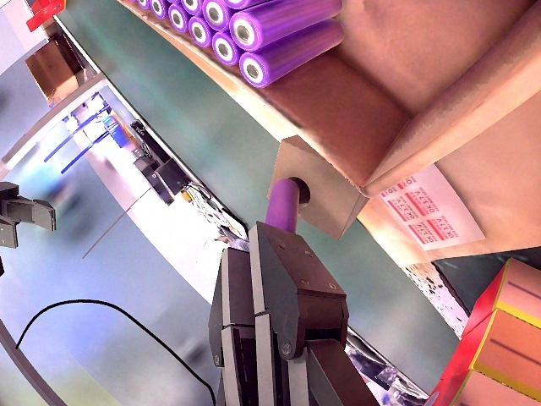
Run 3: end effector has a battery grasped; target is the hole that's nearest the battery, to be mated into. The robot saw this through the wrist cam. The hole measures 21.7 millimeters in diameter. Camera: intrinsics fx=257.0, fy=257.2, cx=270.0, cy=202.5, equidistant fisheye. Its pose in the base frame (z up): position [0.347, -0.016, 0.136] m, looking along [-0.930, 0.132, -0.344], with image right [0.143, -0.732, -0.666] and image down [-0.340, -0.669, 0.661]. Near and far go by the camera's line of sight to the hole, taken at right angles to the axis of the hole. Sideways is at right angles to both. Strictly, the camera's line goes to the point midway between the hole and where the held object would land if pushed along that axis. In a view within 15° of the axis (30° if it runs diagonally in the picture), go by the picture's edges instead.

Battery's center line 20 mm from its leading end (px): (282, 209)
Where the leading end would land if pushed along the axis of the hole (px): (290, 186)

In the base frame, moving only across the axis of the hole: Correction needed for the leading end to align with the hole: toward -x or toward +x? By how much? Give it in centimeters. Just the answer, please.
0.00 cm
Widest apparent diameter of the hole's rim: 33 px
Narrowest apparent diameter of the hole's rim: 26 px

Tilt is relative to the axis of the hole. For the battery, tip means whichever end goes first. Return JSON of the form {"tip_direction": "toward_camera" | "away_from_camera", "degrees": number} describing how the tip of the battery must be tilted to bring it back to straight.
{"tip_direction": "toward_camera", "degrees": 11}

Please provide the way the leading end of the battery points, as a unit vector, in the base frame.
[-0.47, 0.42, -0.78]

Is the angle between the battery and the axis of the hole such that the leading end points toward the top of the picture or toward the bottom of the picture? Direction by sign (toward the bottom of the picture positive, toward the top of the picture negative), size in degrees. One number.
-28
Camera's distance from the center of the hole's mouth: 17.0 cm

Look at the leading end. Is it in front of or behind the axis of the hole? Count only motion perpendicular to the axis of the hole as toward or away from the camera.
Behind

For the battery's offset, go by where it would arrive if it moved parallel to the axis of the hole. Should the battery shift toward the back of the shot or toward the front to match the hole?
Toward the front
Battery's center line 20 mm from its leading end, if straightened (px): (267, 200)

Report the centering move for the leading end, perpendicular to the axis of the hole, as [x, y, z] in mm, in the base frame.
[0.0, -5.4, 0.5]
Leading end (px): (285, 189)
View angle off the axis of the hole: 37 degrees
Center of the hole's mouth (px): (295, 192)
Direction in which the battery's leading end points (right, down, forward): [0.14, -0.64, 0.76]
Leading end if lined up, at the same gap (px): (291, 195)
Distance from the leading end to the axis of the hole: 0.54 cm
